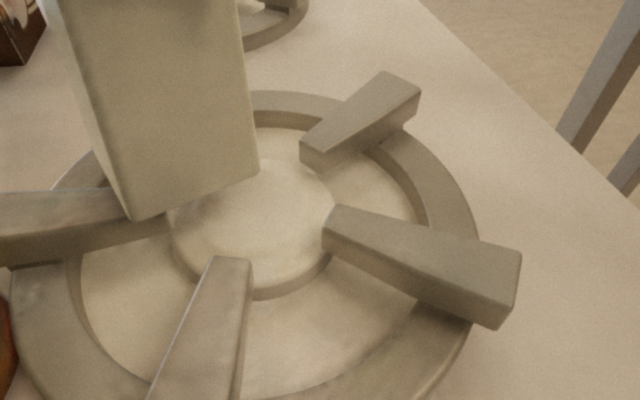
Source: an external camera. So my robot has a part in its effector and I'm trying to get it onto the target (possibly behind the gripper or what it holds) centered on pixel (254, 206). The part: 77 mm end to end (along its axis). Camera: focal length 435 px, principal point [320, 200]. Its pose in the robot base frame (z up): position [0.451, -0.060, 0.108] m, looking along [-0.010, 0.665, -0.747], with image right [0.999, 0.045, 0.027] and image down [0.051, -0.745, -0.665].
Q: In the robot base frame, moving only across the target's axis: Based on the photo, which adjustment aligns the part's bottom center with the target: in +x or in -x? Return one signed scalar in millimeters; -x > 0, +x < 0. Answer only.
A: -19

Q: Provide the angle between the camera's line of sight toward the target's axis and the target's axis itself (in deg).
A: 41°

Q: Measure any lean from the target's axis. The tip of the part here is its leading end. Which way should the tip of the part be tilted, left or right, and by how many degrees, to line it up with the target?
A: Right, 2 degrees

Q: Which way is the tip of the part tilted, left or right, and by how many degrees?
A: Left, 2 degrees

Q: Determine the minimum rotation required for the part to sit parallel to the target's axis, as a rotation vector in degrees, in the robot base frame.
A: [5, 0, 0]

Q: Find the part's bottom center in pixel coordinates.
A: [176, 160]

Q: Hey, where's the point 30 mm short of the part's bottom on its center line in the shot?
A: [148, 50]

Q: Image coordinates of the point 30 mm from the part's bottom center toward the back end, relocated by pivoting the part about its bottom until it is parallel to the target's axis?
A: [144, 55]

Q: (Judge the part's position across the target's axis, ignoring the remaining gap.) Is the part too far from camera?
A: Yes

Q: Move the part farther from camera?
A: No

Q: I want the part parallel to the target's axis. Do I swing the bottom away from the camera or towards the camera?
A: Away

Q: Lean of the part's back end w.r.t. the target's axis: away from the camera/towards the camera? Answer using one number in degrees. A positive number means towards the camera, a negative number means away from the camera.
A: -4

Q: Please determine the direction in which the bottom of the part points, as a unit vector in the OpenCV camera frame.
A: [-0.03, 0.72, 0.69]

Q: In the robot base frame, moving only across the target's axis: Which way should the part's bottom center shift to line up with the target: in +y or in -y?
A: -y

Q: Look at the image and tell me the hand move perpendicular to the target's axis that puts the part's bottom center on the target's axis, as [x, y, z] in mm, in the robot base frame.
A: [19.1, -0.6, 0.0]

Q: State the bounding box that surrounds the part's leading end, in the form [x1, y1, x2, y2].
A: [91, 112, 264, 226]

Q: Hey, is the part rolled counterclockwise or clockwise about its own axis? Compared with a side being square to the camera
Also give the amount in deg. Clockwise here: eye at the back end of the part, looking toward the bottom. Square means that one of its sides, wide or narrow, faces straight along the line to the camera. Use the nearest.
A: Counterclockwise, 13°

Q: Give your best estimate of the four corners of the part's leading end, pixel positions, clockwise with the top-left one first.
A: [91, 148], [208, 112], [264, 173], [132, 226]

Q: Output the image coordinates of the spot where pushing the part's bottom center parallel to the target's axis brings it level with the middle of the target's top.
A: [188, 201]

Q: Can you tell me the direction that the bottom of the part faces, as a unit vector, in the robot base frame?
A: [0.00, -0.08, -1.00]

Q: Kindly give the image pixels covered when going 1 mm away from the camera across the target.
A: 2.6
